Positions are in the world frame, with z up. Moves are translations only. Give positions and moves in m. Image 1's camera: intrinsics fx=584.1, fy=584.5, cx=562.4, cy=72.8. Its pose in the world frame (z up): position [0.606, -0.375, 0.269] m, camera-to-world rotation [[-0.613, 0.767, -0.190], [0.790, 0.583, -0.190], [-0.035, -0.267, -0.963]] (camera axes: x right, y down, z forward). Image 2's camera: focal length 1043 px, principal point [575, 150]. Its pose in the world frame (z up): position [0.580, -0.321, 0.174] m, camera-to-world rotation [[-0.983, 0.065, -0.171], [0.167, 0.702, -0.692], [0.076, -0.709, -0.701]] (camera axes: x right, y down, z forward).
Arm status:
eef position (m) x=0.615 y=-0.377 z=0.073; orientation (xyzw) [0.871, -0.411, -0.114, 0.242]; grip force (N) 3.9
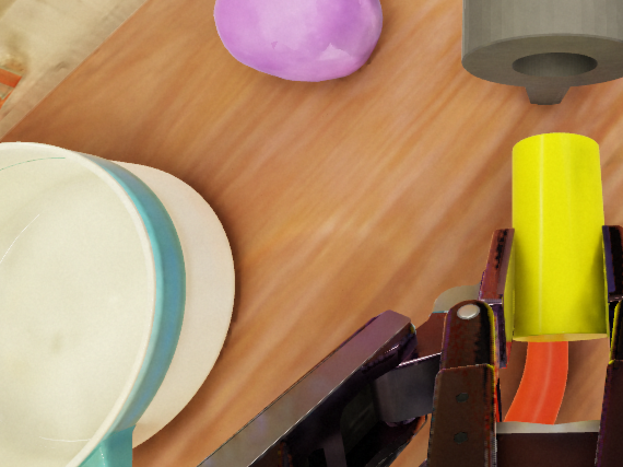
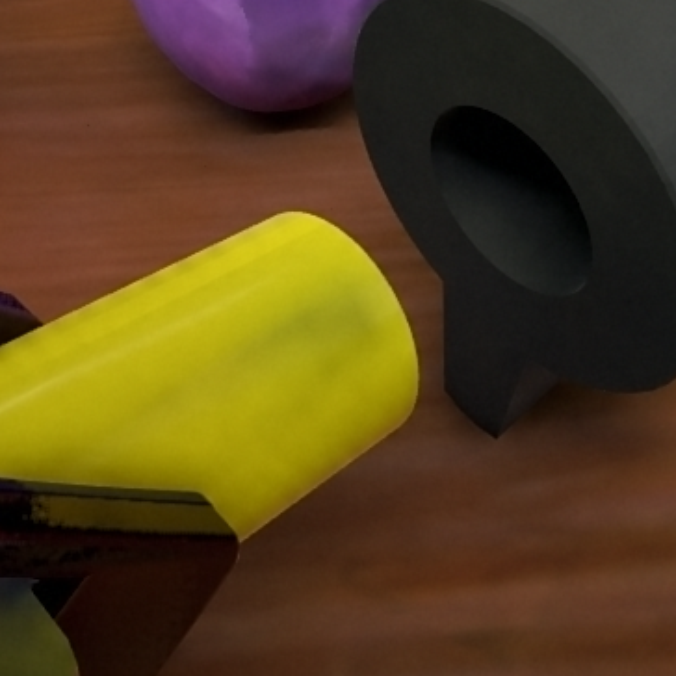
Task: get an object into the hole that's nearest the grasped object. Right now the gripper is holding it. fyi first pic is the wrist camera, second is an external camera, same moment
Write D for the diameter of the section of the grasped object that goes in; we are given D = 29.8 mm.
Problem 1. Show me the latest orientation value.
[0.871, -0.411, -0.114, 0.242]
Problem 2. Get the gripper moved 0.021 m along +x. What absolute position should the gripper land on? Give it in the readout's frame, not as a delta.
x=0.636 y=-0.377 z=0.073
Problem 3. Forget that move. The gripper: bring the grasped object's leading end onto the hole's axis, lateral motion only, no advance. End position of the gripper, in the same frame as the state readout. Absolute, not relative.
x=0.615 y=-0.377 z=0.071
